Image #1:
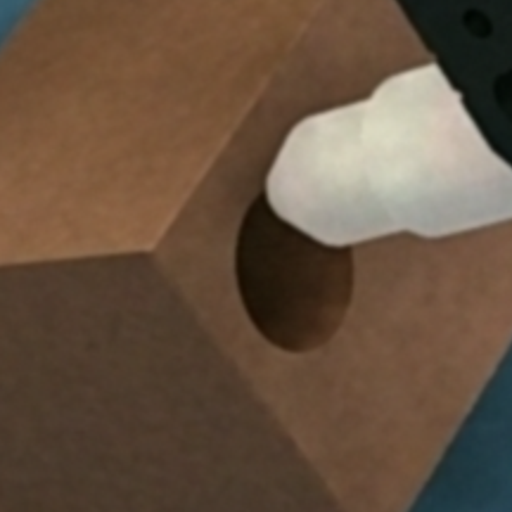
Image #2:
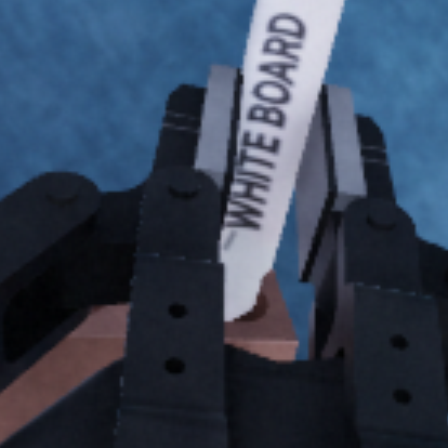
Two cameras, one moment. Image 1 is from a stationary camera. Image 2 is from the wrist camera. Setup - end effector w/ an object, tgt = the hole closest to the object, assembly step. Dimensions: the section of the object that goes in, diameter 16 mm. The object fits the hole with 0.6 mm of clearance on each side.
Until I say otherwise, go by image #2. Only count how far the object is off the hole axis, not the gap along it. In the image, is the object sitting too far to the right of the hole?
No

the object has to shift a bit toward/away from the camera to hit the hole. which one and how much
away, 7.3 mm

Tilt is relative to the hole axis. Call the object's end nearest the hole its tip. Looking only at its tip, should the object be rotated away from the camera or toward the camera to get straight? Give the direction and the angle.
Toward the camera, 7°
